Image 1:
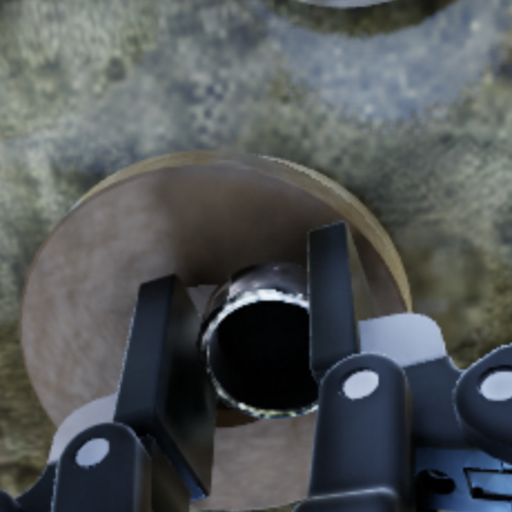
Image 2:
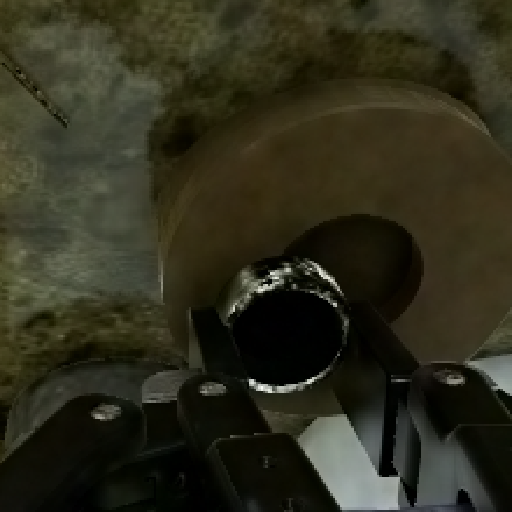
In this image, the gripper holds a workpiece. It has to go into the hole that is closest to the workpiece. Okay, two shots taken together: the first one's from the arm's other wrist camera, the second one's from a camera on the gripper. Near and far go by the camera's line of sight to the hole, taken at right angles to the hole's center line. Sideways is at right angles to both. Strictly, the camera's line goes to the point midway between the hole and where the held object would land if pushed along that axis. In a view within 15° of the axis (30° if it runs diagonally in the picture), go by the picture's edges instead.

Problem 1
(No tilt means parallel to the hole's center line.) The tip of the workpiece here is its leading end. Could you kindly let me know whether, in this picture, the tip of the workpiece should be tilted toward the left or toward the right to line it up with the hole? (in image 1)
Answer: The tip should be tilted toward the right.
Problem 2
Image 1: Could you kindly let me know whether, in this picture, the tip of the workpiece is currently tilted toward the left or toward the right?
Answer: The tip is tilted toward the left.
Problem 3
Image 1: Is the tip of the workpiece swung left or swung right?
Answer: It's swung left.
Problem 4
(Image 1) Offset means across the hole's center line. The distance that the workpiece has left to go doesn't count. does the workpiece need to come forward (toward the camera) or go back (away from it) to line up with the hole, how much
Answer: back, 12.3 mm
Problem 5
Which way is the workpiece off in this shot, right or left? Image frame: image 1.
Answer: It's off to the right.
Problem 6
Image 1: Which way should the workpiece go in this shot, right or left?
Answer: It should go left.
